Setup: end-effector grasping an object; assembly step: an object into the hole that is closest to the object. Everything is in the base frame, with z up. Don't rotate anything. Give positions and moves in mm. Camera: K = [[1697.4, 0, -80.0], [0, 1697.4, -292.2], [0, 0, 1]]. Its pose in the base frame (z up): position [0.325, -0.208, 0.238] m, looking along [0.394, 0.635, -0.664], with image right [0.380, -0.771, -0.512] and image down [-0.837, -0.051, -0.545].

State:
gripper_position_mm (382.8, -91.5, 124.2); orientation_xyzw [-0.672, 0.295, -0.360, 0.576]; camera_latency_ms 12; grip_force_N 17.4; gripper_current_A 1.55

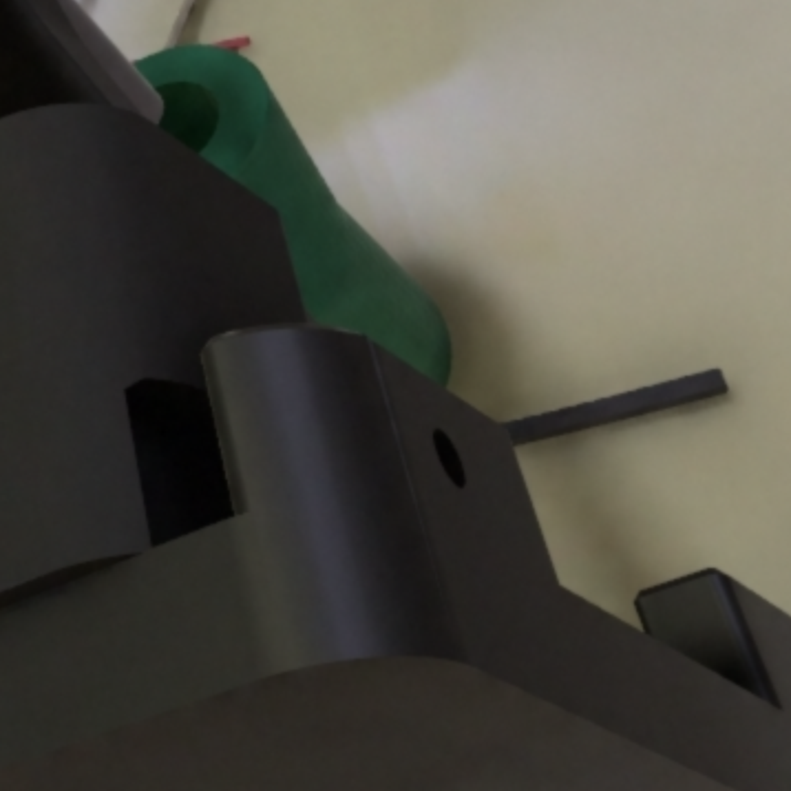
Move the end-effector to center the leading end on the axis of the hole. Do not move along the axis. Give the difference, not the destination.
(3.9, 3.2, -1.7)
